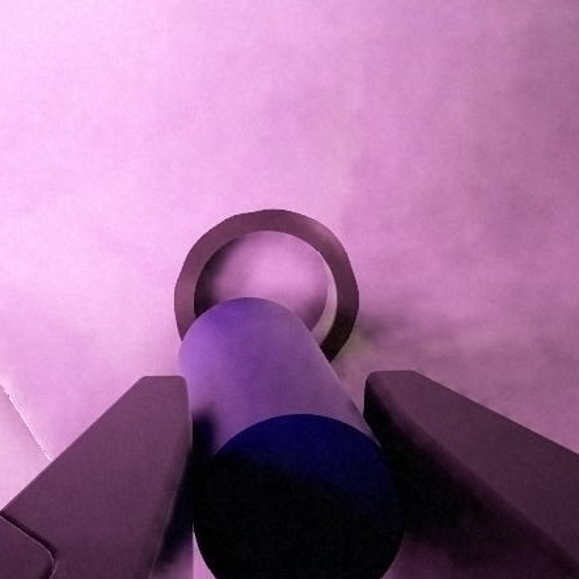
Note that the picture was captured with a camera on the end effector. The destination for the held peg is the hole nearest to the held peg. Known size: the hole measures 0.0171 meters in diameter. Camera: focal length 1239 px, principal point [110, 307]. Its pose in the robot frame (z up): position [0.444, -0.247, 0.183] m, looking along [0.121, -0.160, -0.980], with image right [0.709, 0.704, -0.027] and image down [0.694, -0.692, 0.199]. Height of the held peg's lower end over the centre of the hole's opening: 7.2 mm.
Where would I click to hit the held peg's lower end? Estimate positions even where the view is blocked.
[247, 365]

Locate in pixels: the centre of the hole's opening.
[265, 302]

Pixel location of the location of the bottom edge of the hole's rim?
[263, 372]

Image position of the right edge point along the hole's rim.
[338, 302]

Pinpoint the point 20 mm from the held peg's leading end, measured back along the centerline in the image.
[264, 413]

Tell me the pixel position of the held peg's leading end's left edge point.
[177, 365]

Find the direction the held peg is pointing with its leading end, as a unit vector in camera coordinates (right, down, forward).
[0.02, -0.19, 0.98]

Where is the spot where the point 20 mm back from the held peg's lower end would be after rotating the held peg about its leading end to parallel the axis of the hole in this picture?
[263, 415]

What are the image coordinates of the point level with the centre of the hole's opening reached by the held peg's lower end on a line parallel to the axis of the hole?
[242, 350]

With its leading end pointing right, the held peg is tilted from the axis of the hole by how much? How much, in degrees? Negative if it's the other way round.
0

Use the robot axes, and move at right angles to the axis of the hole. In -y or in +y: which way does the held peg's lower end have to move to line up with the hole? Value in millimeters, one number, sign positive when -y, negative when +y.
-6.1

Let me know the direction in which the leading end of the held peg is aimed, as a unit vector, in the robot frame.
[0.01, -0.01, -1.00]

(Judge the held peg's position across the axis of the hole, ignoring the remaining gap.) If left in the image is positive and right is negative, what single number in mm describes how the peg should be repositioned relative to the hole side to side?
-2.6 mm

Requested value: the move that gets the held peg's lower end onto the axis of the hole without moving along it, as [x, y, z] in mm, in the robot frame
[-2.4, 6.1, 0.0]

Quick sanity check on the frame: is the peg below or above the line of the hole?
Below
